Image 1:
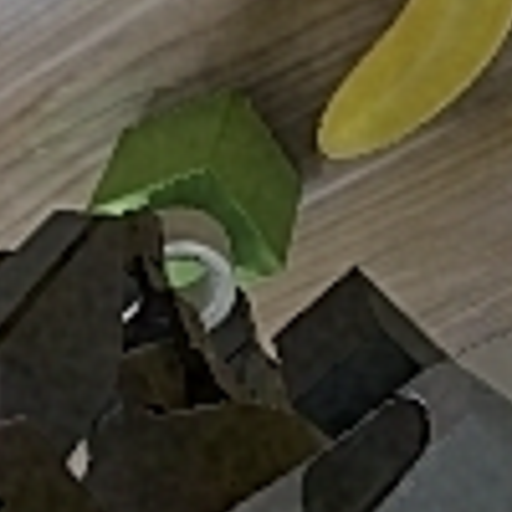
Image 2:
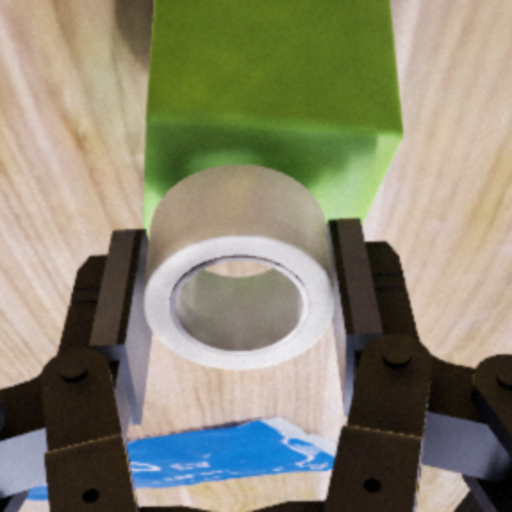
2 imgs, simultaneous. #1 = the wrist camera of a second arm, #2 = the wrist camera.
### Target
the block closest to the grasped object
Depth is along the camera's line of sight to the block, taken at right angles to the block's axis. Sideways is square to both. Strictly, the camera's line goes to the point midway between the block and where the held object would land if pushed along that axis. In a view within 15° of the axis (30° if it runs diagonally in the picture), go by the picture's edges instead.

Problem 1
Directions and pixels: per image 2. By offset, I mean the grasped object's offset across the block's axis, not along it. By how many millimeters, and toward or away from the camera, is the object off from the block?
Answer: 3 mm toward the camera.
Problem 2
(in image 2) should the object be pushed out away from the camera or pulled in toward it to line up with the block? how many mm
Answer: pushed out away from the camera, 3 mm
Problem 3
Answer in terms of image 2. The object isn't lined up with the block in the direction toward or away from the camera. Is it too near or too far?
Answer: Too near
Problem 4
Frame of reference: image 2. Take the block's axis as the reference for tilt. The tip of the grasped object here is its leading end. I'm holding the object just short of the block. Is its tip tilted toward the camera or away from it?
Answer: Away from the camera.
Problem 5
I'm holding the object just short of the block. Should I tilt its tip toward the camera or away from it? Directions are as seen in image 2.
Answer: Toward the camera.
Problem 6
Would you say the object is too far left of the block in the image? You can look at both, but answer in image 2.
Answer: Yes
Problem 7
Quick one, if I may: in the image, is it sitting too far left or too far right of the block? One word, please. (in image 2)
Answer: left
